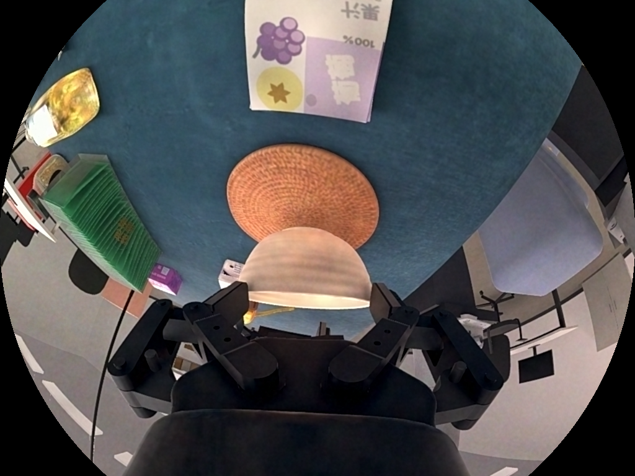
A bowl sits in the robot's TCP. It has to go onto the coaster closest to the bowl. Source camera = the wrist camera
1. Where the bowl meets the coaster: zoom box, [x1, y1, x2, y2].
[200, 80, 490, 370]
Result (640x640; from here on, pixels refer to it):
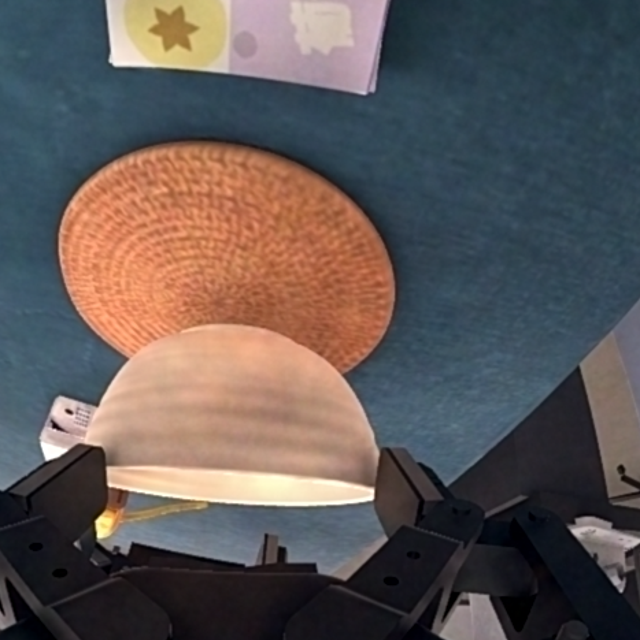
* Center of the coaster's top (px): (217, 303)
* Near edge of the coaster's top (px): (249, 157)
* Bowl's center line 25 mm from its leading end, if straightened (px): (224, 402)
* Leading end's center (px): (235, 350)
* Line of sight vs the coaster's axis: 49.2°
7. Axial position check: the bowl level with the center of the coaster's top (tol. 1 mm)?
No
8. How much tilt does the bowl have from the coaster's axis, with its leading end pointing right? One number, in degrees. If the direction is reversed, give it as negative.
-6.9
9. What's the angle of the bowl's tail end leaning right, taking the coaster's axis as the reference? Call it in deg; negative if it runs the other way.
6.9
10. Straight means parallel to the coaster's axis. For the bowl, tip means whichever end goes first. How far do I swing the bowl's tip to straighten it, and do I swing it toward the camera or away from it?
12.8°, away from the camera
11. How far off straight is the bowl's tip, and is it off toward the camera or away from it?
12.8°, toward the camera
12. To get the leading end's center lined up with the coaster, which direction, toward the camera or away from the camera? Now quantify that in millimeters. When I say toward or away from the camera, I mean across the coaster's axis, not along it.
Away, 4 mm
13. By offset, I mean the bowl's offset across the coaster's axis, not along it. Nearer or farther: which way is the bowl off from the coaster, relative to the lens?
Nearer
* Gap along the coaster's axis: 26 mm
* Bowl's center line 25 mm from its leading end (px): (230, 409)
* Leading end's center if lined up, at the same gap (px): (204, 348)
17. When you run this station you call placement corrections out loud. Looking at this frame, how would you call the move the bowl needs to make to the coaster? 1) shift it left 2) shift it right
1
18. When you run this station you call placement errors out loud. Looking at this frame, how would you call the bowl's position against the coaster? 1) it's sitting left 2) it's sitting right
2
